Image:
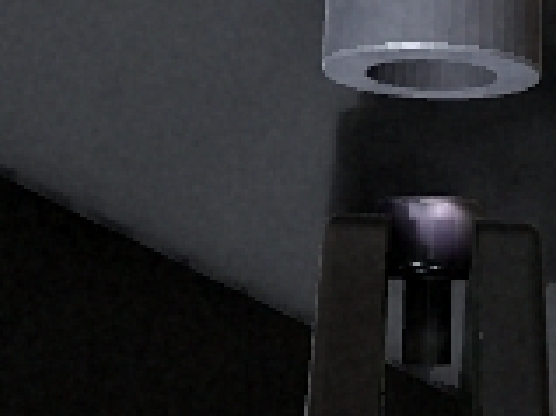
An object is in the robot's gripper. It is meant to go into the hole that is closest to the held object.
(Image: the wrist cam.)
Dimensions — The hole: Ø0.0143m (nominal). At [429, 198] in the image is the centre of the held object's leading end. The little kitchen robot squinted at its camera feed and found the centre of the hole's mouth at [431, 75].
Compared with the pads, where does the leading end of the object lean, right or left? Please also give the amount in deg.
1° left
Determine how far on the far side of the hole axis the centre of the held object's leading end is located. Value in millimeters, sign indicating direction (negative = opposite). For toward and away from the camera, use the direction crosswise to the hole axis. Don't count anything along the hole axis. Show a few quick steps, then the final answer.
Leading end at [429, 198], hole at [431, 75]
Gap along the axis ≈ 12.4 mm
Pushed straight in, it lands at [433, 80]
Its miss has a component of 5.0 px farther from the camera
Scale that way ≈ 2.06 px/mm
Offset = 5.0 / 2.06 = 2.4 mm
=> 2.4
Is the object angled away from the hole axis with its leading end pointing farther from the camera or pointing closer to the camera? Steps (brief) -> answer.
If it were straight, the object would be seen about 82° from end-on
It's seen about 87° from end-on
Its rear end leans 87 - 82 = 5° farther from the camera, so its leading end points closer to the camera
=> closer
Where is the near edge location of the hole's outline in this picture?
[431, 59]
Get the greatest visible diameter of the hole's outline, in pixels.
133
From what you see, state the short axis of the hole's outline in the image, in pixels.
30
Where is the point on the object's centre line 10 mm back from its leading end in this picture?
[427, 300]
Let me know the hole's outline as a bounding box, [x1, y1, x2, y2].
[364, 59, 497, 90]
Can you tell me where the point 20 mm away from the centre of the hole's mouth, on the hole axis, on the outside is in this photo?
[424, 272]
